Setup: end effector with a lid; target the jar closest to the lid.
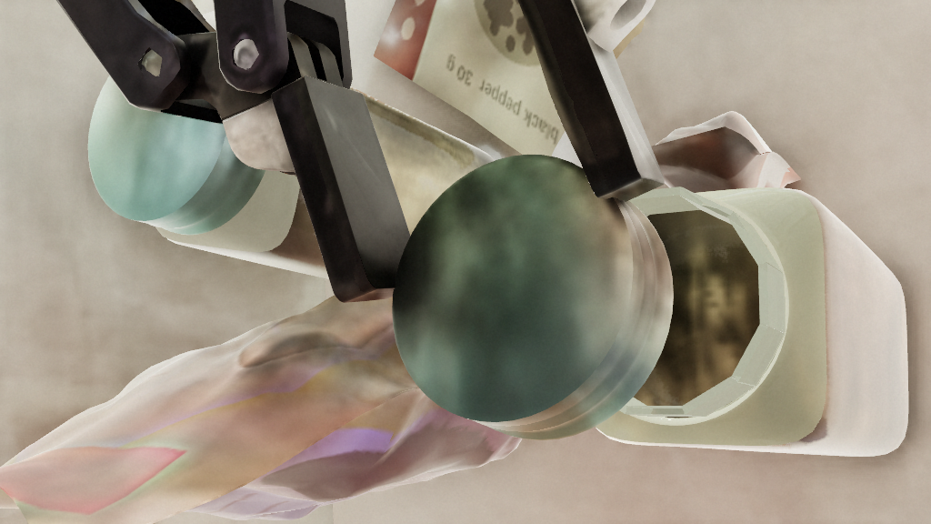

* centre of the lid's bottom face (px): (549, 307)
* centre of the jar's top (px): (653, 299)
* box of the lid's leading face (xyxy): [440, 183, 673, 440]
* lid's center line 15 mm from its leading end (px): (506, 282)
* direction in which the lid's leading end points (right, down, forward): [0.52, 0.30, 0.80]
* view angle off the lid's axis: 31°
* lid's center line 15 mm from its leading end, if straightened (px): (509, 296)
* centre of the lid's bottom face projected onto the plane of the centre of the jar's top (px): (565, 312)
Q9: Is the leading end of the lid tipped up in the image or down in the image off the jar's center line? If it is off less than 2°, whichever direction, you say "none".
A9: down
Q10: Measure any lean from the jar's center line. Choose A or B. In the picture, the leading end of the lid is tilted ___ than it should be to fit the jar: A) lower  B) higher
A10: A
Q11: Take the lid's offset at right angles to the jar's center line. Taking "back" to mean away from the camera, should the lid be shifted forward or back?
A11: forward
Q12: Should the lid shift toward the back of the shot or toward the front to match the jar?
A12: Toward the front
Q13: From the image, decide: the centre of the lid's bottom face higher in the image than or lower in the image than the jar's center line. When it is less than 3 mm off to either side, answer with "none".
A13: lower
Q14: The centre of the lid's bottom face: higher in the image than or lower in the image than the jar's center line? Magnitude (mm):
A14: lower, 6.7 mm
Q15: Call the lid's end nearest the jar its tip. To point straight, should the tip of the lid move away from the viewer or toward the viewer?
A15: away
